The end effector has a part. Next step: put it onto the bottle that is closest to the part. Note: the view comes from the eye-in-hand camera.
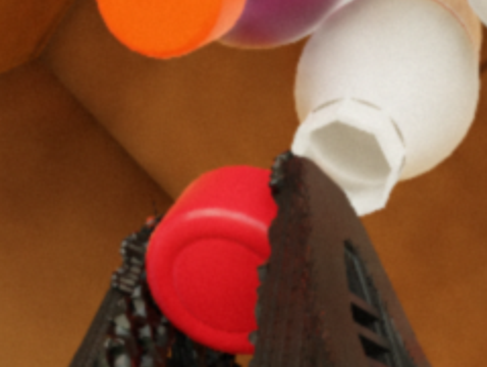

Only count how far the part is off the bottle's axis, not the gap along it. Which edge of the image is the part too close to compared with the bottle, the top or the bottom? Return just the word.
bottom

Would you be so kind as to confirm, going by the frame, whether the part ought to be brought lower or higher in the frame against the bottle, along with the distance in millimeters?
Higher, 2.9 mm

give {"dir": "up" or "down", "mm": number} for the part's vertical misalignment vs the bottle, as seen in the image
{"dir": "down", "mm": 2.9}

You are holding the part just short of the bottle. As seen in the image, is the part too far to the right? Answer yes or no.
No

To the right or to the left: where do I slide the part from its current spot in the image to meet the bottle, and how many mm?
To the right, 9.3 mm
